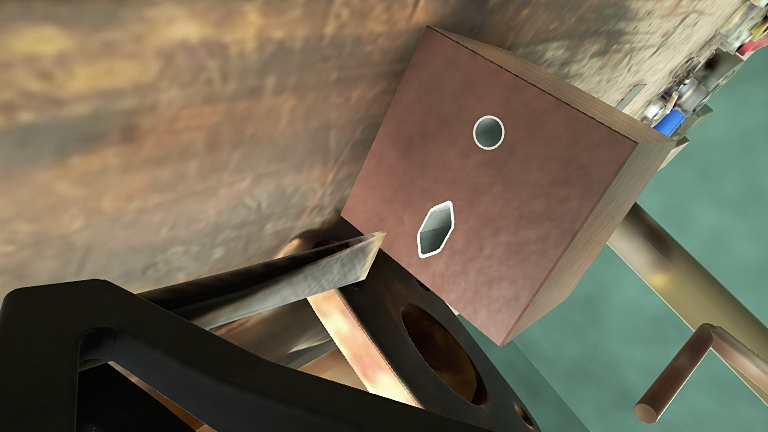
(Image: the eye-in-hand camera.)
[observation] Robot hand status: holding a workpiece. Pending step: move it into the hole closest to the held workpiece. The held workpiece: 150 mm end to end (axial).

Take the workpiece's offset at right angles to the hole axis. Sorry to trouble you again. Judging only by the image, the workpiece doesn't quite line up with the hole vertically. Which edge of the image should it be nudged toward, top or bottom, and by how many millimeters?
Top, 2 mm
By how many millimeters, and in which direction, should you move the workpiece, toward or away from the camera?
5 mm toward the camera
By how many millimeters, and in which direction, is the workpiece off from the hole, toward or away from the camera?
5 mm away from the camera
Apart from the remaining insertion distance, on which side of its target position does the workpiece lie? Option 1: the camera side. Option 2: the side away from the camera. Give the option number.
2
